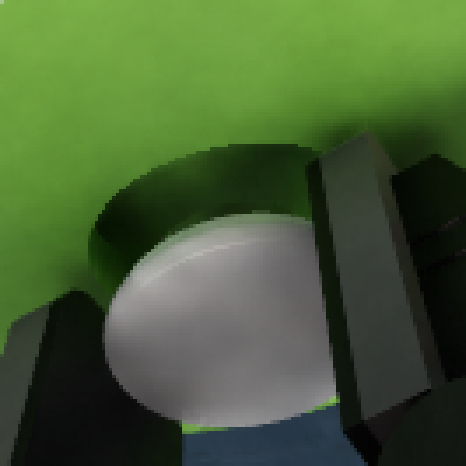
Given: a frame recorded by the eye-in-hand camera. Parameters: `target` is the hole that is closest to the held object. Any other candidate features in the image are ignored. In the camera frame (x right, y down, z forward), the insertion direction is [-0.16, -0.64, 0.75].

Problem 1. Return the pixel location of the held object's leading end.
[238, 269]

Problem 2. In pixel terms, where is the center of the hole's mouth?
[235, 240]

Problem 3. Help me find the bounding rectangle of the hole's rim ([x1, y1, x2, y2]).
[88, 142, 378, 322]

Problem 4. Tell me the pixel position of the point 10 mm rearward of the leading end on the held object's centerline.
[250, 346]

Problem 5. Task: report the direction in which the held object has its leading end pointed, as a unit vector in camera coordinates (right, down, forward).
[-0.13, -0.51, 0.85]

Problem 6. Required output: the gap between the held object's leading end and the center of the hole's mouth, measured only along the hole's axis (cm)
0.37

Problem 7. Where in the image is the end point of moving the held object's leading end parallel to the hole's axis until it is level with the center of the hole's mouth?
[233, 239]

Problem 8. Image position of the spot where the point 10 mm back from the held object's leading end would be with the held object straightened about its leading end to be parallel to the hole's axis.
[253, 355]

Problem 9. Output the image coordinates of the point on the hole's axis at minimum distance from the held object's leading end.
[240, 269]

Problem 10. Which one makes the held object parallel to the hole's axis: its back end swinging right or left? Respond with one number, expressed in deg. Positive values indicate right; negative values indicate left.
1

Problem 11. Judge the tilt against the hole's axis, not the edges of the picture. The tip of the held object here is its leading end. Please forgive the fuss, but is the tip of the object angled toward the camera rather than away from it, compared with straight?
No

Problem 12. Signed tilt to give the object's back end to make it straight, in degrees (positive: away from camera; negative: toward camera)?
+9°

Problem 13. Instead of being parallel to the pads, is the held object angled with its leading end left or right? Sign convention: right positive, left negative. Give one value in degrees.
0
